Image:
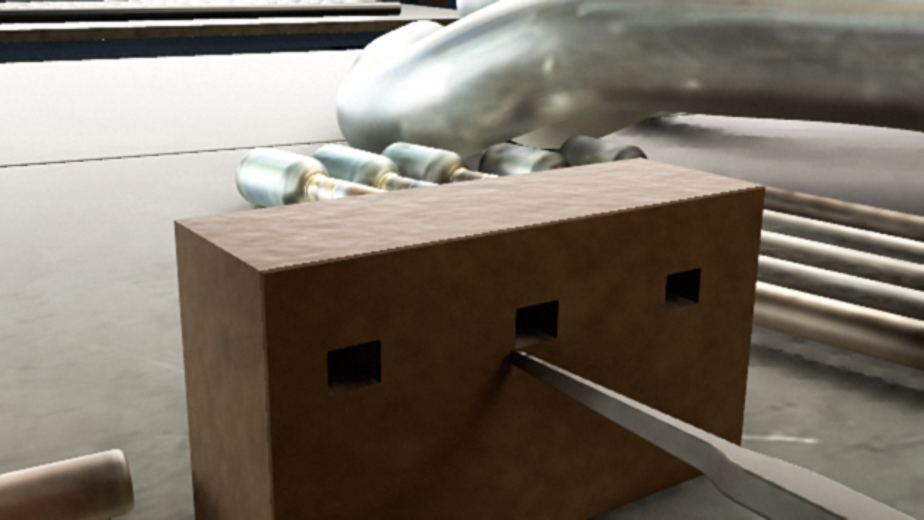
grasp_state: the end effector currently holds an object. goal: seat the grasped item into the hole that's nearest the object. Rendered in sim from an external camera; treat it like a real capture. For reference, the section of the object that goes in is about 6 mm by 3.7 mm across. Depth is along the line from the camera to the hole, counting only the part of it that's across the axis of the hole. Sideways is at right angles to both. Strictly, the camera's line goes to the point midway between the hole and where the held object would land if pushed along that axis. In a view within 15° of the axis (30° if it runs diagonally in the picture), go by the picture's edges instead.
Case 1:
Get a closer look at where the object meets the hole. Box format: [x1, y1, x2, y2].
[430, 250, 650, 470]
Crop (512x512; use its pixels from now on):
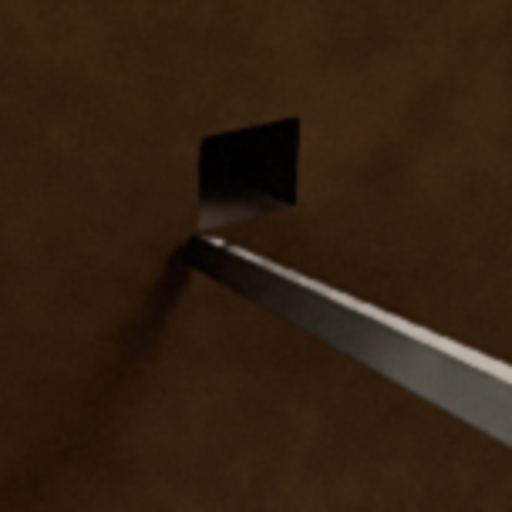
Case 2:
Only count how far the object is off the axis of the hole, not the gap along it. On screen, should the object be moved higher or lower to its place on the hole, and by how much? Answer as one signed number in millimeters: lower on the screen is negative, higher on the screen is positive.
+7 mm
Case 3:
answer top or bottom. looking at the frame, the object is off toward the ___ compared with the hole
bottom
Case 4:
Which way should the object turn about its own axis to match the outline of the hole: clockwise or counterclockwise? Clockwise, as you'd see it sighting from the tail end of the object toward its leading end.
Counterclockwise
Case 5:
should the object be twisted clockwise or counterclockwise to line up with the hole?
counterclockwise
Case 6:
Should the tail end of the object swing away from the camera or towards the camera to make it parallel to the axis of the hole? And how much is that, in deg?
0°
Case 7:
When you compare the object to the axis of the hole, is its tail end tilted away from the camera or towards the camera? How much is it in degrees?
0°
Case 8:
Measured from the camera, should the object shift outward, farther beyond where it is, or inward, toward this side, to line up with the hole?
Outward
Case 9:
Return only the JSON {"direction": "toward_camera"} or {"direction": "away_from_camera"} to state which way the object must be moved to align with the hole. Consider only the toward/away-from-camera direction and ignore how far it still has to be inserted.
{"direction": "away_from_camera"}
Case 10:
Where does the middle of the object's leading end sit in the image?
[195, 247]
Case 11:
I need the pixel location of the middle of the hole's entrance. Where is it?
[249, 172]
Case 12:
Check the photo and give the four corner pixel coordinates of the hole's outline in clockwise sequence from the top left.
[200, 138], [299, 116], [296, 206], [198, 230]
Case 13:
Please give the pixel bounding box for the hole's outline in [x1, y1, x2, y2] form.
[198, 116, 299, 230]
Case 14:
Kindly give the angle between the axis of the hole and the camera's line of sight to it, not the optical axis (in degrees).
43°
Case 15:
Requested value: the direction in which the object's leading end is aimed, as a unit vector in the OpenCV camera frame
[-0.58, -0.23, 0.78]
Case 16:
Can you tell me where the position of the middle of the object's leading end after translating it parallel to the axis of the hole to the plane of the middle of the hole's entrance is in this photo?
[190, 245]
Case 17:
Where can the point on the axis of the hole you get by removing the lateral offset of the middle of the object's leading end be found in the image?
[253, 175]
